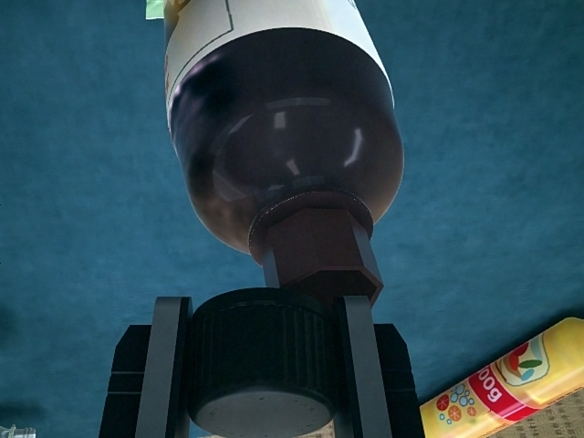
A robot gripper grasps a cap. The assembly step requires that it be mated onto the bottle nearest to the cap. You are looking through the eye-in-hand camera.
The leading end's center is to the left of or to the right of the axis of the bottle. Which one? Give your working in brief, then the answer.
Leading end at [262, 325], bottle at [327, 300]
Gap along the axis ≈ 4.4 mm
Pushed straight on, it lands at [259, 307]
Its miss has a component of 68.0 px to the left
Scale that way ≈ 4.62 px/mm
Offset = 68.0 / 4.62 = 14.7 mm
Answer: Left
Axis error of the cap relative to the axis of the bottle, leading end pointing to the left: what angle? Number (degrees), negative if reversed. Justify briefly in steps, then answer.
Leading end at [262, 325]
10 mm back along its center line: [262, 369]
If it were straight, that would be at [268, 367]
The difference has a component of 6.2 px to the left
At about 5.01 px/mm, that's 6.2 / 5.01 = 1.2 mm
Its rear end leans asin(1.2 / 10) = 7° that way, so its leading end points to the right
Answer: -7
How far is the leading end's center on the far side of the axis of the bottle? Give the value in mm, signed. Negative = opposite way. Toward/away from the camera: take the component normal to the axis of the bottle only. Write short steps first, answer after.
Leading end at [262, 325], bottle at [327, 300]
Gap along the axis ≈ 4.4 mm
Pushed straight on, it lands at [259, 307]
Its miss has a component of 5.8 px nearer to the camera
Scale that way ≈ 2.55 px/mm
Offset = 5.8 / 2.55 = 2.3 mm
Answer: -2.3
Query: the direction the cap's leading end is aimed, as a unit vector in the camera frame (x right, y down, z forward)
[-0.04, -0.80, 0.60]
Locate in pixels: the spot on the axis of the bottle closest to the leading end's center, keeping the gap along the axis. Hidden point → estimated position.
[331, 317]
